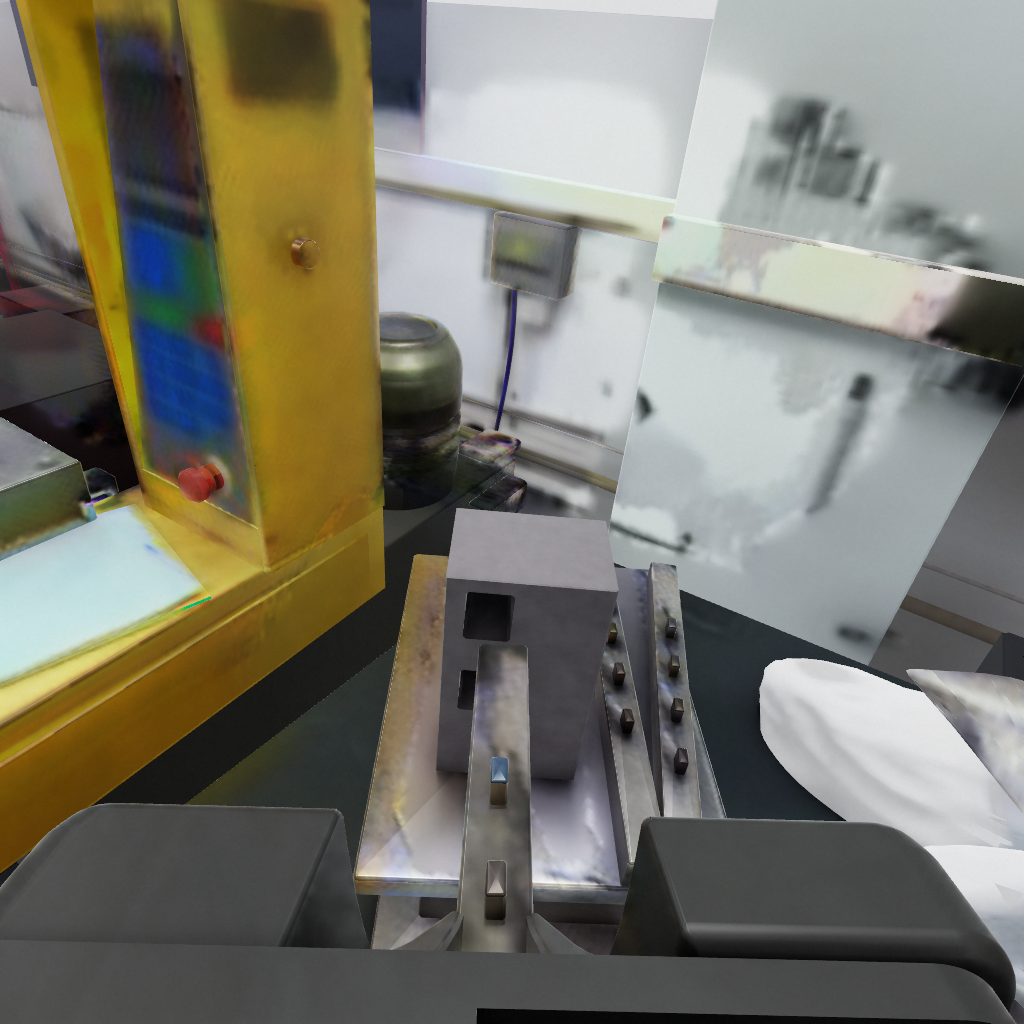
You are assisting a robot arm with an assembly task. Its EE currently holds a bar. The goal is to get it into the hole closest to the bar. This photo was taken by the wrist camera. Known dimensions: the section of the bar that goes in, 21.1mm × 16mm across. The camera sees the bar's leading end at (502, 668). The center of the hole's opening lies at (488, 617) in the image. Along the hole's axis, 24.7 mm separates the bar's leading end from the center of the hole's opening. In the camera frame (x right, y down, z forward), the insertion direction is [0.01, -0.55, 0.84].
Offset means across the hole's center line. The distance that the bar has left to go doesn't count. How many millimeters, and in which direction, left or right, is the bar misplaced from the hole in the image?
5.8 mm, right
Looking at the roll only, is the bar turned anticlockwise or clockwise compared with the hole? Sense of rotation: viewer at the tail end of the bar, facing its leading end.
Anticlockwise
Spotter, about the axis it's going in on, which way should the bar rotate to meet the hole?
Clockwise
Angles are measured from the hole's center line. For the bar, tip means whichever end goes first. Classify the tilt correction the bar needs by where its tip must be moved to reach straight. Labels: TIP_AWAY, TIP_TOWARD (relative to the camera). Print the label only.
TIP_TOWARD
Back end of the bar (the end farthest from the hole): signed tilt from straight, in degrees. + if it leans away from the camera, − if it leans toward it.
-7°
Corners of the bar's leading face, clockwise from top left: (478, 642), (527, 643), (525, 693), (478, 692)
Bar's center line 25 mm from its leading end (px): (500, 723)
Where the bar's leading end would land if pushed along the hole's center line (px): (504, 617)
